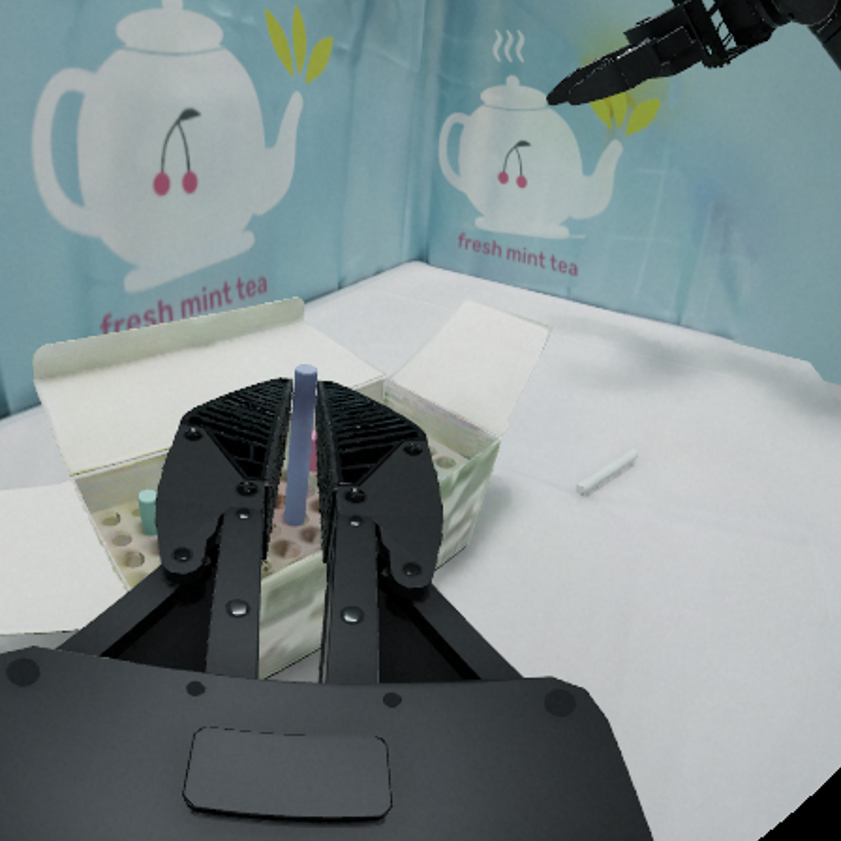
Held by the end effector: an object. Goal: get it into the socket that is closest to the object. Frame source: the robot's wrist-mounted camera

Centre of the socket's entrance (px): [298, 518]
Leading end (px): [294, 519]
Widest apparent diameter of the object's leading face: 21 px
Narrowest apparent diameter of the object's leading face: 14 px
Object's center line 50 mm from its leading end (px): [302, 419]
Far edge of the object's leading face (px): [294, 512]
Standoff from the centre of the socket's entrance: 2.0 mm
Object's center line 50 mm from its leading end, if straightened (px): [301, 421]
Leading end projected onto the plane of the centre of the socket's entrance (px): [294, 522]
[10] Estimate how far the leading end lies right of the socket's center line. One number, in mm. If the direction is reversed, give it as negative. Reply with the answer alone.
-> -1.8
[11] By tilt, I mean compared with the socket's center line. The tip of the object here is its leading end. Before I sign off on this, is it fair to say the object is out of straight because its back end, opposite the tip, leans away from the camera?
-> Yes
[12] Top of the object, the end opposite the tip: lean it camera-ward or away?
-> Camera-ward
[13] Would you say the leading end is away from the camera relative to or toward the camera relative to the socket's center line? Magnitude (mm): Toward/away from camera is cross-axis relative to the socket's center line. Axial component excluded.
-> Toward, 2.7 mm
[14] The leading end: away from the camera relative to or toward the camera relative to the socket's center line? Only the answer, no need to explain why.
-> Toward
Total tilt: 2 degrees
